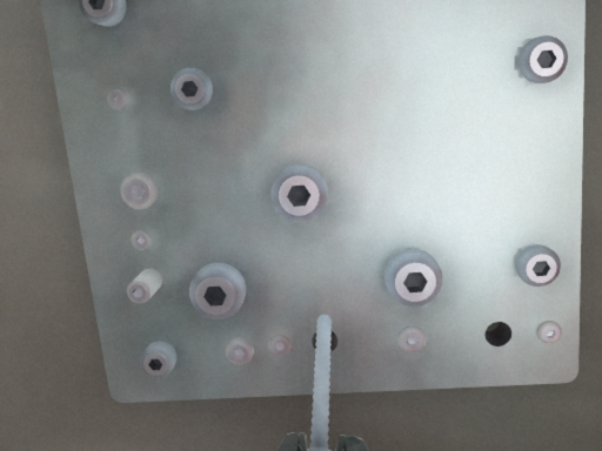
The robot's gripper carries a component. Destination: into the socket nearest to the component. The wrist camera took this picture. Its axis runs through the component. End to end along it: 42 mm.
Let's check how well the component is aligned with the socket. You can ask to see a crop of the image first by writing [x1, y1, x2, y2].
[210, 230, 400, 420]
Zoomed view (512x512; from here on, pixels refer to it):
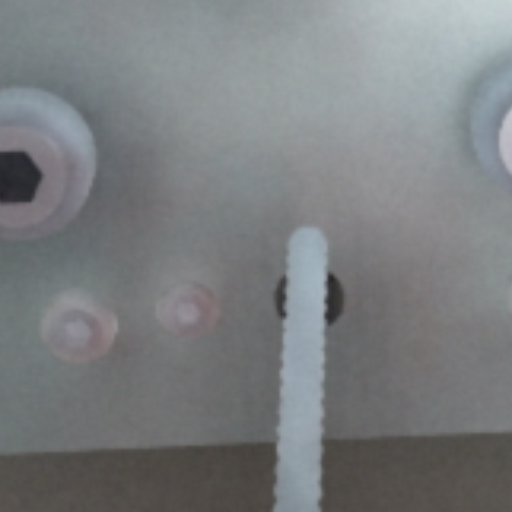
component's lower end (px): (308, 238)
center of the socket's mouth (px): (309, 298)
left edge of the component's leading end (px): (288, 238)
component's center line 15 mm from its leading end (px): (302, 367)
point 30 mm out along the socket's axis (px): (305, 478)
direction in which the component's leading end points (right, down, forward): [0.06, -0.51, 0.86]
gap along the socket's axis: 5 mm
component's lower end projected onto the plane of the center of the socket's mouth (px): (308, 217)
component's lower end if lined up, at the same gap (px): (308, 323)

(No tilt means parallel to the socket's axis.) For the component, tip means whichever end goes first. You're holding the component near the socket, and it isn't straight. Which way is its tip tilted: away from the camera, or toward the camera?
toward

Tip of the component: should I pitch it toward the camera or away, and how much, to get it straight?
Away, 18°

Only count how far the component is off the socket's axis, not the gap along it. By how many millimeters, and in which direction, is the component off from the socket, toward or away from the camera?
8 mm toward the camera
